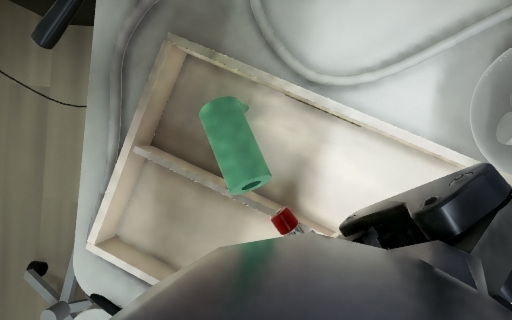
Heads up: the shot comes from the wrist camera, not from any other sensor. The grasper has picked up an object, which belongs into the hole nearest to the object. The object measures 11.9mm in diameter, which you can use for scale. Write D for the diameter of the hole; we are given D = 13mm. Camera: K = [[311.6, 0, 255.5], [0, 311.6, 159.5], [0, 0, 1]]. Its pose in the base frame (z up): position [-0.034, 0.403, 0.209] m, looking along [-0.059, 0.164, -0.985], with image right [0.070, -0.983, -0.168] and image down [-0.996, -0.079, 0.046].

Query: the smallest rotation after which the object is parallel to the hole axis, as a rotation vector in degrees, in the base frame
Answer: [-12, 15, -10]

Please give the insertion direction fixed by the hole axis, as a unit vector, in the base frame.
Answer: [0.83, 0.49, -0.26]

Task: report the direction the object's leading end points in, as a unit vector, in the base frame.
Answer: [0.75, 0.66, 0.06]

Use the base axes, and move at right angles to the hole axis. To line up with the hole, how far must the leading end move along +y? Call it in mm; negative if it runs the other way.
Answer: 7.6

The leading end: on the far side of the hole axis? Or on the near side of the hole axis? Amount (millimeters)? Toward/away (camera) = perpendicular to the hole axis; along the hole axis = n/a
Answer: Hard to tell from this view: somewhere between 19.0 mm to the near side and 7.0 mm to the near side. I'd look again from closer, or from another side.

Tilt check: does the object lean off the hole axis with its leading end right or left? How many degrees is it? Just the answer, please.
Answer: left, 14°

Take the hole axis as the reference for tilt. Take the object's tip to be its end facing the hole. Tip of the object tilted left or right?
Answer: Left

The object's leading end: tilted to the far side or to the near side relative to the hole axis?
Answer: near side

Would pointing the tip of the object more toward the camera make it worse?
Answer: Yes

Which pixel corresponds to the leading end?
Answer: [277, 211]

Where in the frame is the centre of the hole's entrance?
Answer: [251, 185]

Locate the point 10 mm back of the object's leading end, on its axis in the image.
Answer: [288, 226]

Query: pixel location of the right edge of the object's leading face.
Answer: [285, 204]

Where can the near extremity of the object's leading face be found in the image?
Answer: [278, 212]

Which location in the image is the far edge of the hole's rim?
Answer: [252, 187]

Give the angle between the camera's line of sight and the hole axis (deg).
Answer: 77°

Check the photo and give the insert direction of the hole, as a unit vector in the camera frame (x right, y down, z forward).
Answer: [-0.38, -0.88, 0.29]

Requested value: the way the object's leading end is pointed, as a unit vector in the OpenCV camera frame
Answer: [-0.60, -0.80, 0.00]

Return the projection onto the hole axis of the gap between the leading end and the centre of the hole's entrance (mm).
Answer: 22.6 mm

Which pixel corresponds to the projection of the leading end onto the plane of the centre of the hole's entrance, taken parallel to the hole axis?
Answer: [260, 173]

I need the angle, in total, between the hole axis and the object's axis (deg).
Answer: 21°
